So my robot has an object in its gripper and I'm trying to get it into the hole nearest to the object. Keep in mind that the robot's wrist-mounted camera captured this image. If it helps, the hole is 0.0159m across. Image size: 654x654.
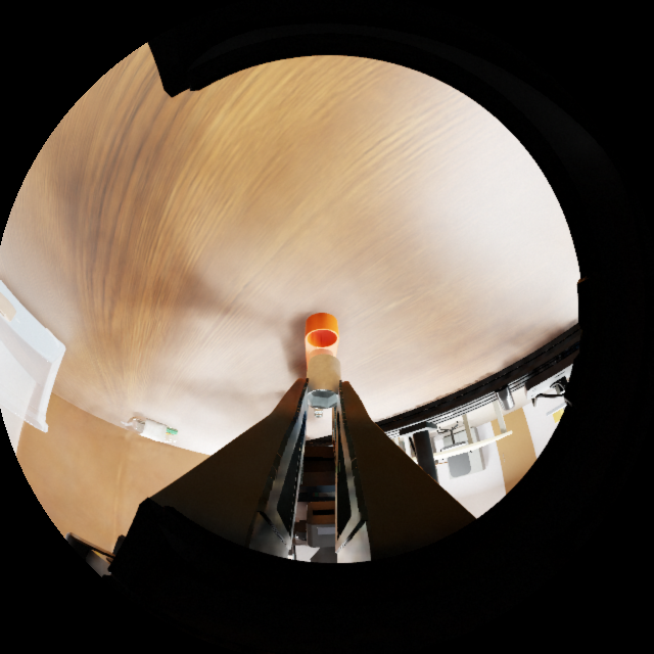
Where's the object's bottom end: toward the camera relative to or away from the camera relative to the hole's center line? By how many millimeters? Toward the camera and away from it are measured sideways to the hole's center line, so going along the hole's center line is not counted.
Toward, 3.4 mm
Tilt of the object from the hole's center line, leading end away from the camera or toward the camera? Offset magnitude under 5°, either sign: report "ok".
Away
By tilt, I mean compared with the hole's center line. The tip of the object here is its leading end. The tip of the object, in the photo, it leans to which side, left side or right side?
right
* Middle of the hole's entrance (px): (322, 339)
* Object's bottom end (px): (324, 364)
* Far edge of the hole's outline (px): (322, 347)
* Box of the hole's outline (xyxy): [307, 330, 336, 347]
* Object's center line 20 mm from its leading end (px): (322, 398)
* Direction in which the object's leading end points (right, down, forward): [0.02, -0.61, 0.79]
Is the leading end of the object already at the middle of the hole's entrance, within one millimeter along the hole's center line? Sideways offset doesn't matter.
No
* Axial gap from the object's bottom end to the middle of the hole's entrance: 17.9 mm
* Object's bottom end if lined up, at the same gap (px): (323, 368)
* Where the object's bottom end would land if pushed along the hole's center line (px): (323, 335)
